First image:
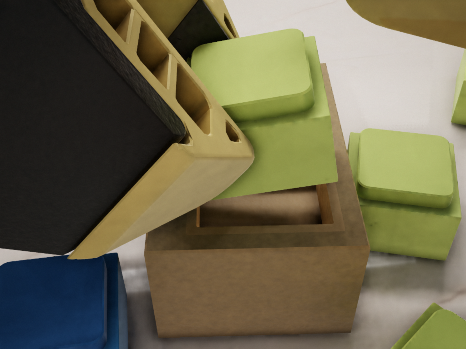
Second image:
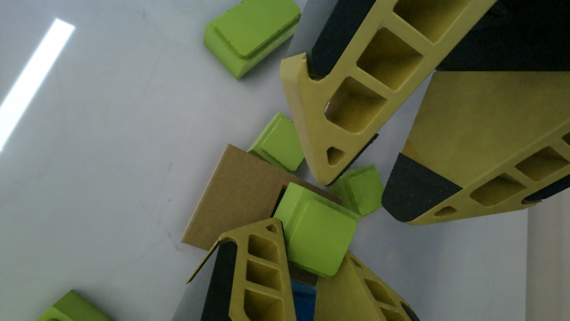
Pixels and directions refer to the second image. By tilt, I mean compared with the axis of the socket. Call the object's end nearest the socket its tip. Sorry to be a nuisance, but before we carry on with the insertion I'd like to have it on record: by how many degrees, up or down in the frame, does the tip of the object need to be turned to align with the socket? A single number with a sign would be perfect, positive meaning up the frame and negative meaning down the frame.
-10.8°
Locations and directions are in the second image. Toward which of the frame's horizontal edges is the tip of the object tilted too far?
Toward the top edge
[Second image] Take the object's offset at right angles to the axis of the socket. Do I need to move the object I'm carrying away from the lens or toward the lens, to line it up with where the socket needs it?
I need to move it away from the lens.
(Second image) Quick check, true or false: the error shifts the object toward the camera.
True
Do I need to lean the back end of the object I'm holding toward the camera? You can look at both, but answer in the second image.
No.
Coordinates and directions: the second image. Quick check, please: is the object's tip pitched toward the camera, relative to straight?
No
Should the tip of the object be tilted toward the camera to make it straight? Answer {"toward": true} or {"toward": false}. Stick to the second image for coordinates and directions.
{"toward": true}
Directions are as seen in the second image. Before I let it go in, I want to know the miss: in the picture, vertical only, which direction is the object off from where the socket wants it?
Up
